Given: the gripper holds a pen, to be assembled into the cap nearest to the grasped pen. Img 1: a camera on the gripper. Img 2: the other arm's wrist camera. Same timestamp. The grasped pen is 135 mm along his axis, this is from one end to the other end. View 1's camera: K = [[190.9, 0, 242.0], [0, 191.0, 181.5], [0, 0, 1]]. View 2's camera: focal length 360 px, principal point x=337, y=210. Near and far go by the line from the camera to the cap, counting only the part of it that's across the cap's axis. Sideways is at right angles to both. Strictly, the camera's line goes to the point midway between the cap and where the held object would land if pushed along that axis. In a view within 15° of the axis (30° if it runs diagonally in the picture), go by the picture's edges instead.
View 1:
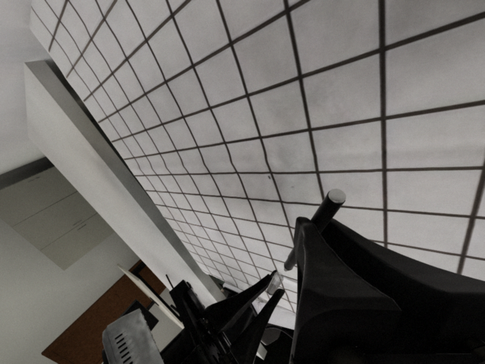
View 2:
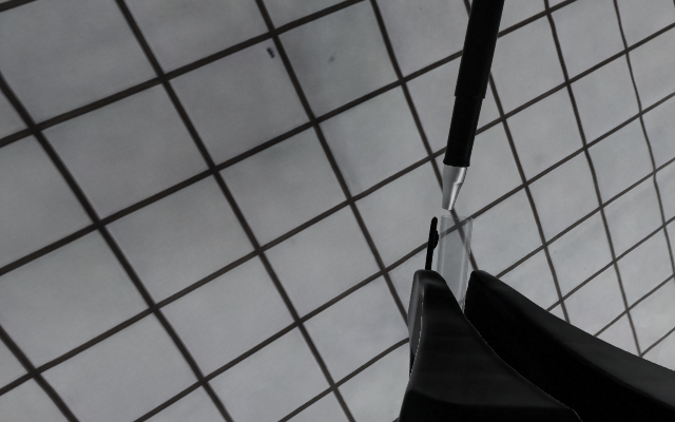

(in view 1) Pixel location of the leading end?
x=285, y=269

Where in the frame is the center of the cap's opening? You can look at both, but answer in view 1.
x=278, y=276

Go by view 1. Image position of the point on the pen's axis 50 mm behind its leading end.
x=296, y=253

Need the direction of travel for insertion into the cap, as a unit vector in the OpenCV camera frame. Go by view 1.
[-0.08, 0.72, 0.69]

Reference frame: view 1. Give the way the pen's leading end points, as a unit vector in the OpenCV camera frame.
[0.00, 0.62, 0.79]

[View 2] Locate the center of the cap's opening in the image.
x=456, y=217

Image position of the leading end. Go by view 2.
x=447, y=209

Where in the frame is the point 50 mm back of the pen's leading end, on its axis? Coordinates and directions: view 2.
x=477, y=52

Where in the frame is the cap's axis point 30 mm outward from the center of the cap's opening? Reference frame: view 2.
x=465, y=119

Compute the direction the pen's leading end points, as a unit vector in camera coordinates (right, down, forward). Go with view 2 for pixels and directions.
[-0.11, 0.96, 0.27]

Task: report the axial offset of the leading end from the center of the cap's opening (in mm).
1.4 mm

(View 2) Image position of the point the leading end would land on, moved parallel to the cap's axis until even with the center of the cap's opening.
x=446, y=213

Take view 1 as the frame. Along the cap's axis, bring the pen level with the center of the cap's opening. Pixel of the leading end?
x=285, y=270

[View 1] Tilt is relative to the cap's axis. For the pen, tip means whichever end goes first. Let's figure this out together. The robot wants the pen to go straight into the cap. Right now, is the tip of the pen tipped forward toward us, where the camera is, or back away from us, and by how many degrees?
Back away from us, 9 degrees.

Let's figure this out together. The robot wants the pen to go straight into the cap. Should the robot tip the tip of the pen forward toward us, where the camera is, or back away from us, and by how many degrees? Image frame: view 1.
Forward toward us, 9 degrees.

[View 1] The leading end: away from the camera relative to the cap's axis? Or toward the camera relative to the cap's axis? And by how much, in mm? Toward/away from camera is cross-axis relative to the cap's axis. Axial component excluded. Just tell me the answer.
away, 9.9 mm

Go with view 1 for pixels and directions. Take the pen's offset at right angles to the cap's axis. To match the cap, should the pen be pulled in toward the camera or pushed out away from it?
Pulled in

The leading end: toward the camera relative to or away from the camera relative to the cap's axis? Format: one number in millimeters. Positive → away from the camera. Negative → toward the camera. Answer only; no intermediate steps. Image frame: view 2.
9.7

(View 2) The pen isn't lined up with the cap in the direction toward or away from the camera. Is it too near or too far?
Too far

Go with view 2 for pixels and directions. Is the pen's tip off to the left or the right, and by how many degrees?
The left, 6°

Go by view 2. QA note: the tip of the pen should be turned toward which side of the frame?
Right
